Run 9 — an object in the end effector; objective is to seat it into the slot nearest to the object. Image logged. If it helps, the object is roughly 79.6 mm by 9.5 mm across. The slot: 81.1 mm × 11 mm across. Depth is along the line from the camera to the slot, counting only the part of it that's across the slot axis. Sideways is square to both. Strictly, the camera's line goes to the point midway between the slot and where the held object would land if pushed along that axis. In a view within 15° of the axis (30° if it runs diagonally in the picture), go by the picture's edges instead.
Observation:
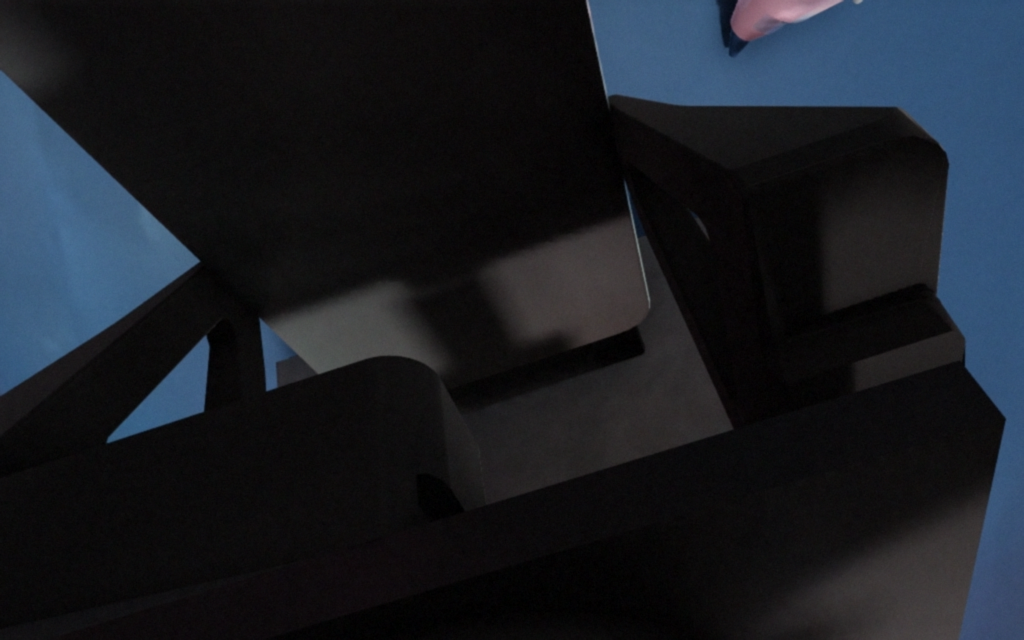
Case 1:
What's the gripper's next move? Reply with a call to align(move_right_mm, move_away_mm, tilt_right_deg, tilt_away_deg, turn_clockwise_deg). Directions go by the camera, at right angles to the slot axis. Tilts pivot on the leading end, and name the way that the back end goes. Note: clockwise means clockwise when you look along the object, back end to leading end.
align(-4.7, 0.3, 0, 1, -1)
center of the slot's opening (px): (497, 383)
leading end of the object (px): (502, 357)
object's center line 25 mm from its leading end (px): (474, 309)
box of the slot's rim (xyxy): [355, 318, 647, 447]
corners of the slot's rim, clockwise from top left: (355, 412), (634, 318), (647, 352), (360, 447)
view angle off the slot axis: 30.6 deg
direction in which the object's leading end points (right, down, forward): [0.25, 0.49, 0.83]
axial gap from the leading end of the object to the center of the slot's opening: 10 mm
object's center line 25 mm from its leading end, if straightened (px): (474, 307)
